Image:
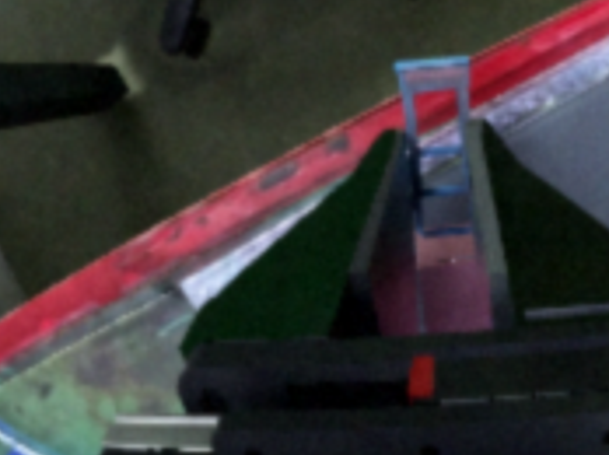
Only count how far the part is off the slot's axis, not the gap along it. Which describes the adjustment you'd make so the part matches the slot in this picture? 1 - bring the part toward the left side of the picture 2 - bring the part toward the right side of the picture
2

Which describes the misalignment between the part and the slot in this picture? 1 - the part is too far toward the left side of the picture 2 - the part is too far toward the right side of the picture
1

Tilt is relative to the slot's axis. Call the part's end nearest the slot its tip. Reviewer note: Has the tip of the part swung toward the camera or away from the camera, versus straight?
The tip has swung 9° away from the camera.
